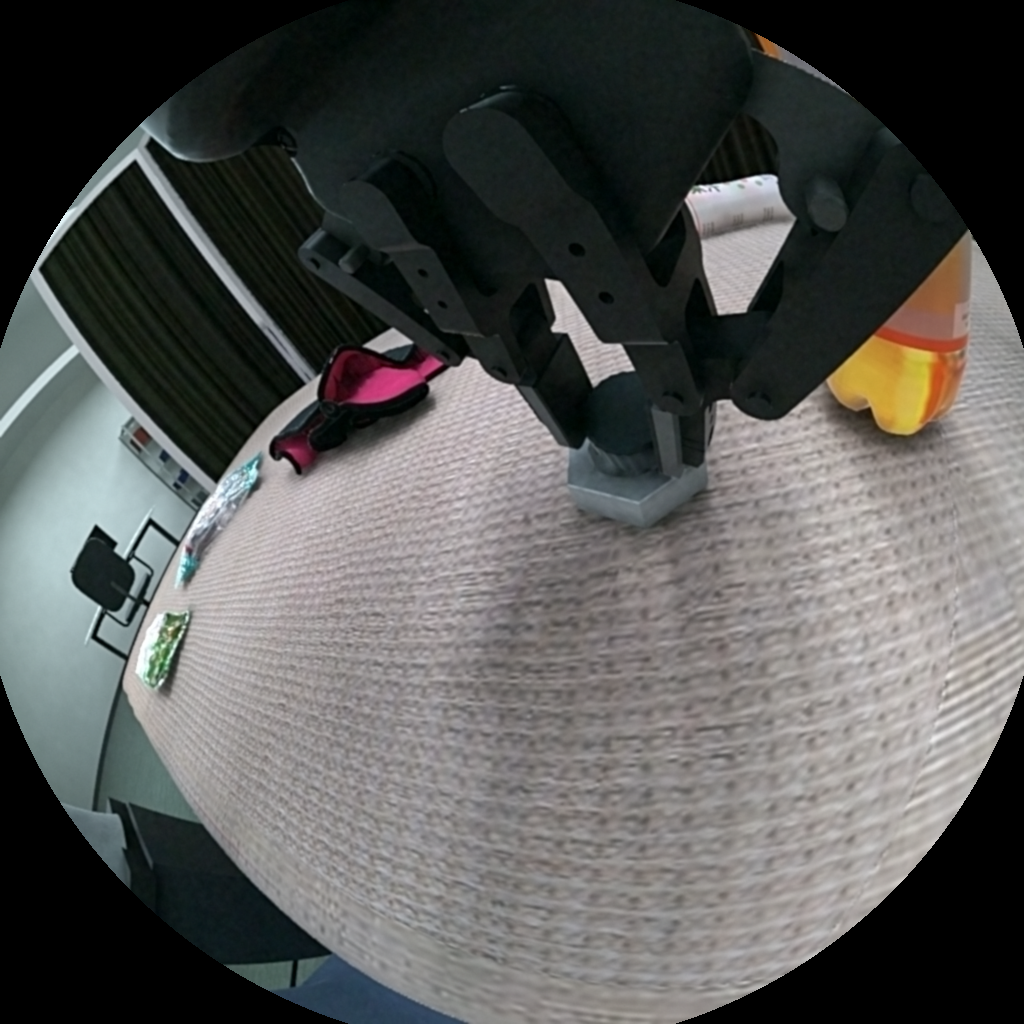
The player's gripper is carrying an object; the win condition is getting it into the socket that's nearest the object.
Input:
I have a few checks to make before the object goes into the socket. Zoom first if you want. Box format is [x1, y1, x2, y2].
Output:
[550, 340, 720, 510]
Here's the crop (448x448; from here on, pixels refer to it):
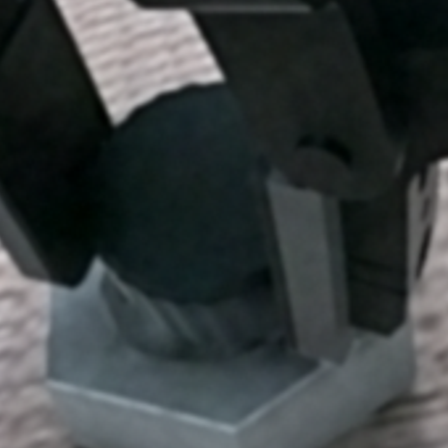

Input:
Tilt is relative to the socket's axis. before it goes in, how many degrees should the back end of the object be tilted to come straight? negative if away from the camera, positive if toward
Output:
-24°

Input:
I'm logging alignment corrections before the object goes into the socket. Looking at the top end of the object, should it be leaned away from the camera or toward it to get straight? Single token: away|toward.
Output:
away

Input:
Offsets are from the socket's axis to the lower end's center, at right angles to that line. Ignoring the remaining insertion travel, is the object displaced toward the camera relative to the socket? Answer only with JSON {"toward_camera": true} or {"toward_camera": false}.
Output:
{"toward_camera": true}

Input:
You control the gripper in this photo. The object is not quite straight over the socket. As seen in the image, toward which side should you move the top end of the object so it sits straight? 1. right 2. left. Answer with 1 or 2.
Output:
1

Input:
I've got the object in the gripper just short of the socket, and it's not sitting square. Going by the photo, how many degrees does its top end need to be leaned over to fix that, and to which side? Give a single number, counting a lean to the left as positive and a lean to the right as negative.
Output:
-5°
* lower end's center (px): (224, 233)
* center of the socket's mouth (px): (213, 270)
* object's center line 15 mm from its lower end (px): (198, 182)
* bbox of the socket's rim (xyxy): [99, 192, 334, 361]
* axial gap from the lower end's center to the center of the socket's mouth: 8.0 mm
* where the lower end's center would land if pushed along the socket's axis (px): (237, 276)
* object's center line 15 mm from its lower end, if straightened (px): (197, 144)
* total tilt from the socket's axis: 24°
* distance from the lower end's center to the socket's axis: 4.0 mm
